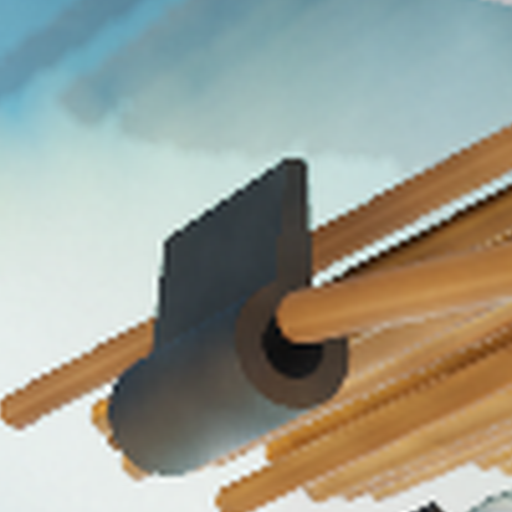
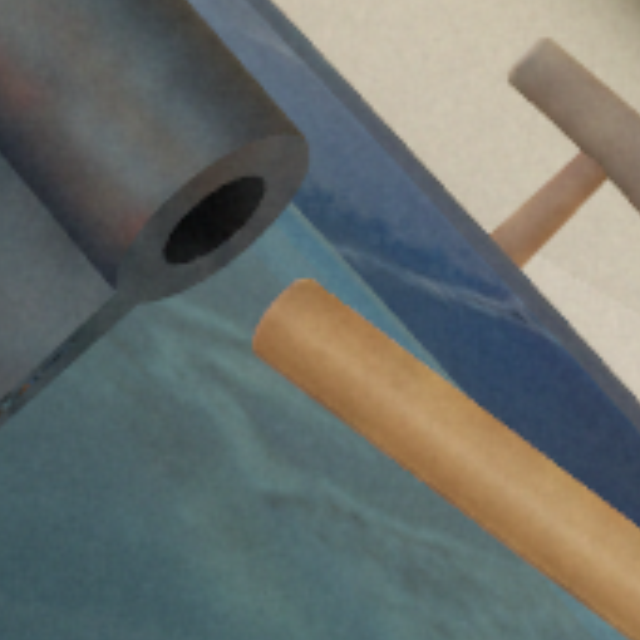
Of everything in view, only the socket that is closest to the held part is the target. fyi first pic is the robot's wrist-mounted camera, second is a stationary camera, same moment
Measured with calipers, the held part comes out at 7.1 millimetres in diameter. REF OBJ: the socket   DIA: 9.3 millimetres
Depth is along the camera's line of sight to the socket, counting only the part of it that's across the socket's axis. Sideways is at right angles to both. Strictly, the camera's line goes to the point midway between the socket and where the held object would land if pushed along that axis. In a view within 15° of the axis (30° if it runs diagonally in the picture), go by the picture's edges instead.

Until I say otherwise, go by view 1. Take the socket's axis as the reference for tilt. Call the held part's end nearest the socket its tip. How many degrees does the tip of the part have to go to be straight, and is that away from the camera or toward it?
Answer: 11°, toward the camera
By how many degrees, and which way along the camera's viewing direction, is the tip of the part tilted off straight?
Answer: 11° away from the camera
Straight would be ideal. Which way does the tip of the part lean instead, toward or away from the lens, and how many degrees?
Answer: Away from the lens, 11°
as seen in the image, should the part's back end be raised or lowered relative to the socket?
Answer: it should be raised.
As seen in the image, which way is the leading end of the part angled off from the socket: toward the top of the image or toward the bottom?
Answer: top
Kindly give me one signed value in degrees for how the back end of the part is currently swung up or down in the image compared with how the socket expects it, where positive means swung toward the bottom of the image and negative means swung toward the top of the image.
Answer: +7°
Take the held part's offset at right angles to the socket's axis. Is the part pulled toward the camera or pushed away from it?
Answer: pulled
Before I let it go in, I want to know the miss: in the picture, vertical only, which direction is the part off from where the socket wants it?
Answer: Up
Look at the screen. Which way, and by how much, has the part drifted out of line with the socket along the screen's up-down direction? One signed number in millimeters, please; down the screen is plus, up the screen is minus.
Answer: -2.8 mm
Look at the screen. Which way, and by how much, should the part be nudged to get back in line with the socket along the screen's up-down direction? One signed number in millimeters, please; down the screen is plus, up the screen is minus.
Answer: +2.8 mm
